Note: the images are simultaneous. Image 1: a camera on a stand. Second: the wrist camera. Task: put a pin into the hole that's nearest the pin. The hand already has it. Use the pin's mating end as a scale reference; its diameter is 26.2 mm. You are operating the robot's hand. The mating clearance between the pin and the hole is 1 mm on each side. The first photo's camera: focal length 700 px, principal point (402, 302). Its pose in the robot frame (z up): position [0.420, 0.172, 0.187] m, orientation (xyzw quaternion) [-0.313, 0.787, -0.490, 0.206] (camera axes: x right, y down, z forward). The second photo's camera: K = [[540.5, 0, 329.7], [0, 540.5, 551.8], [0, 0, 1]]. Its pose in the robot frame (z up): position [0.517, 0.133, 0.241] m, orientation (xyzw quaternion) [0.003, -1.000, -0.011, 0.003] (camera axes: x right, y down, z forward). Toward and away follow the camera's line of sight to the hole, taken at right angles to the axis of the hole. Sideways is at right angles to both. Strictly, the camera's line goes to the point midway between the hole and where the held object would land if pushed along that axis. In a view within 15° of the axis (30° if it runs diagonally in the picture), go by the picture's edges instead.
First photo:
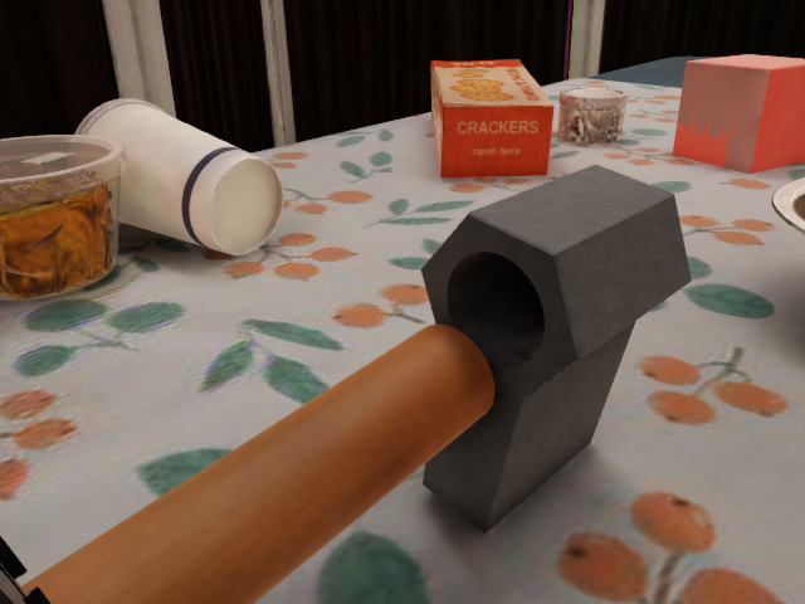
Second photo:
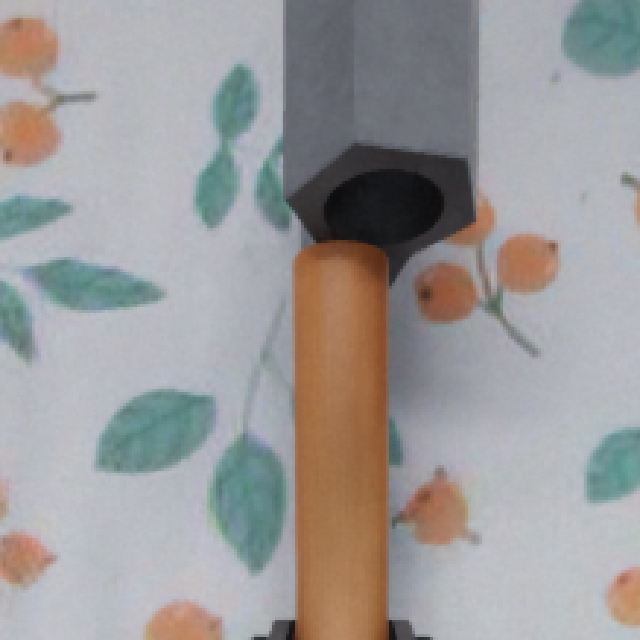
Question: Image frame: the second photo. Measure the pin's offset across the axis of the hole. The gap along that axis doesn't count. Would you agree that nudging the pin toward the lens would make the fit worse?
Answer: No
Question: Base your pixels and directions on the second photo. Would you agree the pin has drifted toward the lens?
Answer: No
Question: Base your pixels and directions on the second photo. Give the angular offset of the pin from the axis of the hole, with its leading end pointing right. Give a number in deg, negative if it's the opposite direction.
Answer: 0
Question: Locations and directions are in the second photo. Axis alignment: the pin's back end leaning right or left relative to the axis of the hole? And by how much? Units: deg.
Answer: 0 degrees
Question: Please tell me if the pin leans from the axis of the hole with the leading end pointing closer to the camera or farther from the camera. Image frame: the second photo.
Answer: closer
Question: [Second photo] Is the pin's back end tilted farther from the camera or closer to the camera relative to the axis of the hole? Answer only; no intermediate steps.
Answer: farther
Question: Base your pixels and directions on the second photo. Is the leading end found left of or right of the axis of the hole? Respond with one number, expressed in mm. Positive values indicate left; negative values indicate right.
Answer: 11
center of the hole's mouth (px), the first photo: (493, 311)
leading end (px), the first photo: (455, 370)
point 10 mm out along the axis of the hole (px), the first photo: (465, 326)
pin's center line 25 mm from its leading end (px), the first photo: (383, 421)
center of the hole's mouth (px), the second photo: (383, 211)
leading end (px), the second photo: (340, 260)
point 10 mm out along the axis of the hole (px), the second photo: (383, 255)
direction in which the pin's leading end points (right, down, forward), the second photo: [-0.01, -0.99, -0.11]
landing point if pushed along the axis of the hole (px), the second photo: (340, 254)
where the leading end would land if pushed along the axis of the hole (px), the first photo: (459, 367)
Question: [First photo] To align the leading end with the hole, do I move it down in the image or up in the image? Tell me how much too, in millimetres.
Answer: 8 mm up
